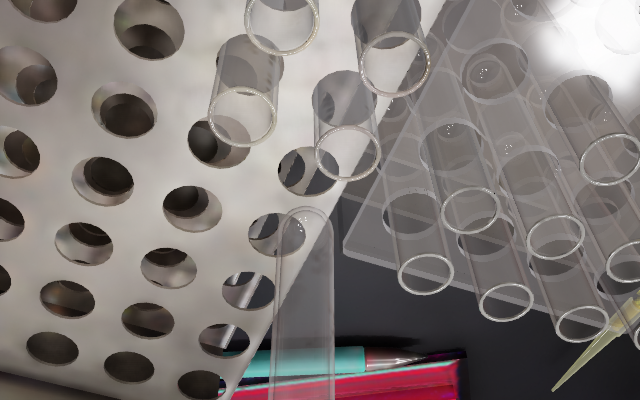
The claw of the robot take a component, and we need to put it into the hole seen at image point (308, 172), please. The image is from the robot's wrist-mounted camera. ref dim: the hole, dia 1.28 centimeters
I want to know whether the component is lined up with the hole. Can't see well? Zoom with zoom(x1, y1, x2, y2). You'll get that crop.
zoom(130, 30, 500, 400)
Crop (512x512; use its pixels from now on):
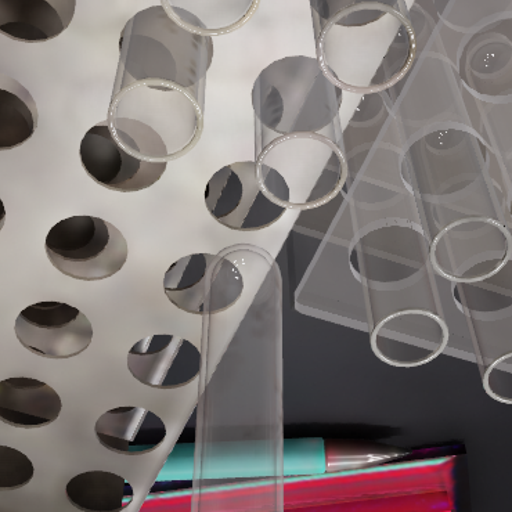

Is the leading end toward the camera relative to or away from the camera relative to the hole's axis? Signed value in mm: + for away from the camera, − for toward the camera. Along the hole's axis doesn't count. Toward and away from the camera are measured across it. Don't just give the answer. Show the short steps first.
Leading end at (244, 252), hole at (246, 196)
Gap along the axis ≈ 2.1 mm
Pushed straight in, it lands at (244, 244)
Its miss has a component of 47.8 px away from the camera
Scale that way ≈ 5.29 px/mm
Offset = 47.8 / 5.29 = 9.0 mm
Answer: 9.0

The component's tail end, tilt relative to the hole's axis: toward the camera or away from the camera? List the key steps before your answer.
Leading end at (244, 252)
30 mm back along its center line: (239, 419)
If it were straight, that would be at (245, 394)
The difference has a component of 27.6 px away from the camera
At about 5.29 px/mm, that's 27.6 / 5.29 = 5.2 mm
Its tail end leans asin(5.2 / 30) = 10° that way, so its leading end points toward the camera
Answer: away

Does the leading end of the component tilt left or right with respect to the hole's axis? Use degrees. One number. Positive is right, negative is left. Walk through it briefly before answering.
Leading end at (244, 252)
30 mm back along its center line: (239, 419)
If it were straight, that would be at (245, 394)
The difference has a component of 5.8 px left
At about 7.57 px/mm, that's 5.8 / 7.57 = 0.8 mm
Its tail end leans asin(0.8 / 30) = 2° that way, so its leading end points right
Answer: 2

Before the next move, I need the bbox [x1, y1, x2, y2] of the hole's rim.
[204, 161, 289, 230]

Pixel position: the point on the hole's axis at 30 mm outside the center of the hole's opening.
(248, 332)

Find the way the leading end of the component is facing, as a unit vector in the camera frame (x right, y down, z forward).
[0.01, -0.73, 0.68]

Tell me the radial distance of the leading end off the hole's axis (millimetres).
9.0 mm
